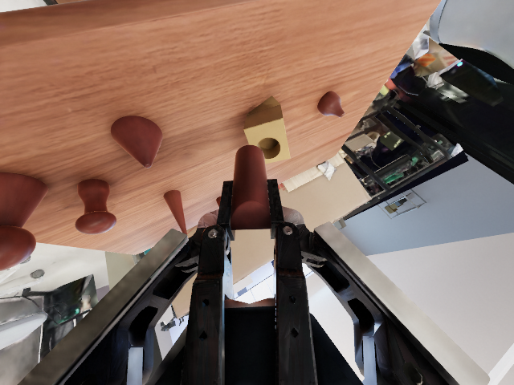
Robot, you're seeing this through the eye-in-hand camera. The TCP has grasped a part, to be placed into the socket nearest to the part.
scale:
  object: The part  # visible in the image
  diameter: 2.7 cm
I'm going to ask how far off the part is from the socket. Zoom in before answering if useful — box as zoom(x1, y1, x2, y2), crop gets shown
zoom(170, 80, 350, 260)
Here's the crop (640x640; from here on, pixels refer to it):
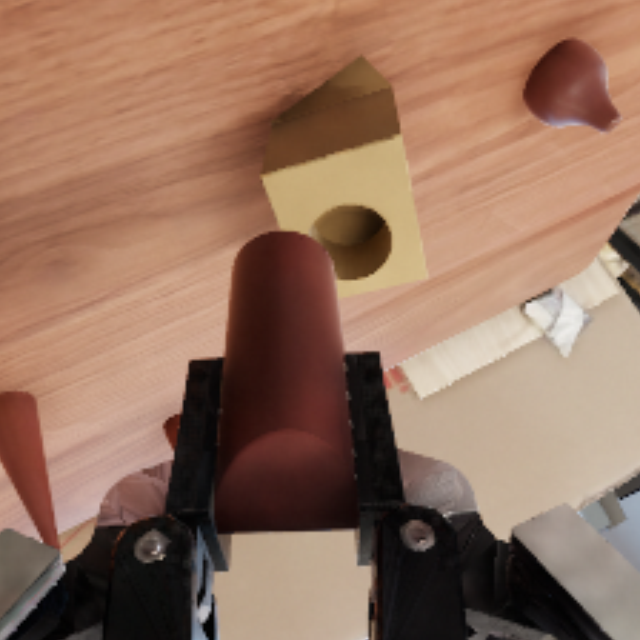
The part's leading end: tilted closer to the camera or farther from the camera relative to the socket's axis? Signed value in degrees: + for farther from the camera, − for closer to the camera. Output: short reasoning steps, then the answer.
Leading end at [283, 276]
50 mm back along its center line: [286, 420]
If it were straight, that would be at [264, 418]
The difference has a component of 1.2 px farther from the camera
At about 3.31 px/mm, that's 1.2 / 3.31 = 0.4 mm
Its rear end leans asin(0.4 / 50) = 0° that way
=> 0
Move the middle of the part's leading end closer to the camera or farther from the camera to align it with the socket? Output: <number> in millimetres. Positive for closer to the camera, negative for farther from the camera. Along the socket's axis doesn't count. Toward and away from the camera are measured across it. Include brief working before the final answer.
Leading end at [283, 276], socket at [349, 244]
Gap along the axis ≈ 38.4 mm
Pushed straight in, it lands at [292, 205]
Its miss has a component of 35.9 px closer to the camera
Scale that way ≈ 2.88 px/mm
Offset = 35.9 / 2.88 = 12.5 mm
=> -12.5
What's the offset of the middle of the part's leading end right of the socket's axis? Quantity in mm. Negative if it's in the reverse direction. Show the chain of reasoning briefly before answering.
Leading end at [283, 276], socket at [349, 244]
Gap along the axis ≈ 38.4 mm
Pushed straight in, it lands at [292, 205]
Its miss has a component of 58.7 px left
Scale that way ≈ 3.14 px/mm
Offset = 58.7 / 3.14 = 18.7 mm
=> -18.7
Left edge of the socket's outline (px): [307, 242]
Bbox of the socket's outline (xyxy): [307, 204, 392, 280]
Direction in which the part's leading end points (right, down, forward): [-0.04, -0.73, 0.68]
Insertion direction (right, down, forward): [0.04, -0.73, 0.69]
